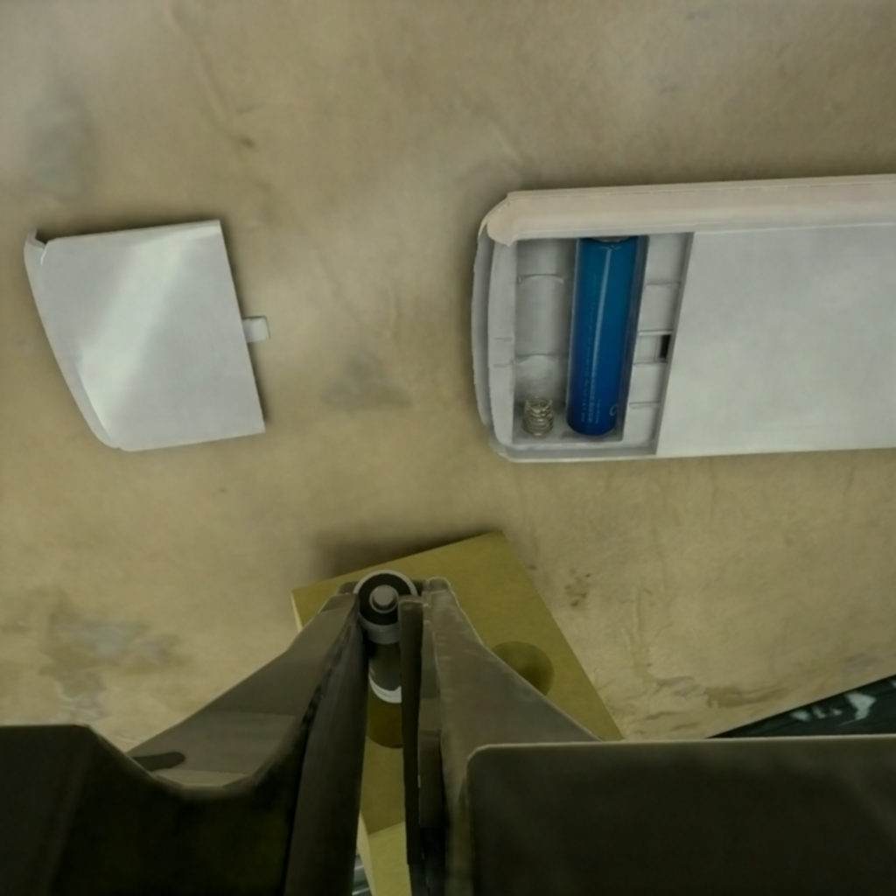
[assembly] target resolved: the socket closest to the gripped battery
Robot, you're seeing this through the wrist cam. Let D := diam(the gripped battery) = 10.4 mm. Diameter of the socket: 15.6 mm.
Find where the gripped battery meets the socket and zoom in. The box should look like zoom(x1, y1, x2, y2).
zoom(270, 530, 550, 810)
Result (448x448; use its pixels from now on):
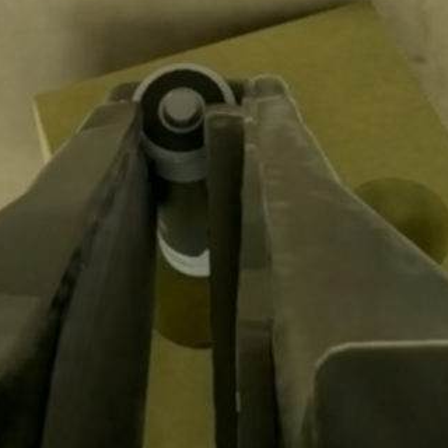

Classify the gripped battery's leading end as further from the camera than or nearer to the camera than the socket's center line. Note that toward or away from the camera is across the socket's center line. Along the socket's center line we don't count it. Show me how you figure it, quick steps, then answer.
Leading end at (201, 235), socket at (204, 291)
Gap along the axis ≈ 5.2 mm
Pushed straight in, it lands at (203, 258)
Its miss has a component of 32.5 px further from the camera
Scale that way ≈ 7.0 px/mm
Offset = 32.5 / 7.0 = 4.6 mm
Answer: Further

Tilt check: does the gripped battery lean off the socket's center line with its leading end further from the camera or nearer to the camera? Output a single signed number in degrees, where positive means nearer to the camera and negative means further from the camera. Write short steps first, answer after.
If it were straight, the gripped battery would be seen about 34° from end-on
It's seen about 17° from end-on
Its tail end leans 34 - 17 = 17° nearer to the camera, so its leading end points further from the camera
Answer: -17

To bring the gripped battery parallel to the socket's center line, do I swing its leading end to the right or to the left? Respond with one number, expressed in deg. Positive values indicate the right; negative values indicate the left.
-1

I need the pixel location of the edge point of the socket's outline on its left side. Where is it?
(141, 297)

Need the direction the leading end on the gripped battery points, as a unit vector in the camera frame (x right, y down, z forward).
[-0.01, 0.52, 0.85]

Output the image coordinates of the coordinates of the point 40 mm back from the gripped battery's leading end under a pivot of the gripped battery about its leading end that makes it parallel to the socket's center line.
(186, 18)

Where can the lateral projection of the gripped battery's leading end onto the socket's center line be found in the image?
(202, 267)

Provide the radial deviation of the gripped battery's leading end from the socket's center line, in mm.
4.6 mm
